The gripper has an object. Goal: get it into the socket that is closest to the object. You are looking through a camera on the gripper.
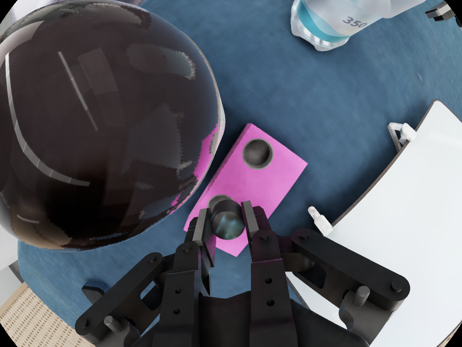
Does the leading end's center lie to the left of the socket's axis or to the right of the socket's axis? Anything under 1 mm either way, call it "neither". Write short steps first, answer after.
Leading end at [227, 213], socket at [221, 208]
Gap along the axis ≈ 21.8 mm
Pushed straight in, it lands at [227, 201]
Its miss has a component of 6.0 px to the right
Scale that way ≈ 1.2 px/mm
Offset = 6.0 / 1.2 = 5.0 mm
So: Right

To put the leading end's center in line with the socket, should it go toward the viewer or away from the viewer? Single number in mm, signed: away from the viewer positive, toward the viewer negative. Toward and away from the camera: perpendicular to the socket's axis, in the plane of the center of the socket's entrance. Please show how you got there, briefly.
Leading end at [227, 213], socket at [221, 208]
Gap along the axis ≈ 21.8 mm
Pushed straight in, it lands at [227, 201]
Its miss has a component of 6.6 px toward the viewer
Scale that way ≈ 1.09 px/mm
Offset = 6.6 / 1.09 = 6.1 mm
So: 6.1

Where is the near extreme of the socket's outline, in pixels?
[221, 195]

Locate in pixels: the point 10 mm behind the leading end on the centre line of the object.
[227, 220]

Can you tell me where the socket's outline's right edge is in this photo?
[235, 208]

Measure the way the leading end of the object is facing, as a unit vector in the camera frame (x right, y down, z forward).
[-0.02, -0.25, 0.97]

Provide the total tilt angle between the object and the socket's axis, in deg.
0

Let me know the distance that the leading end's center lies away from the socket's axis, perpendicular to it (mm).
7.8
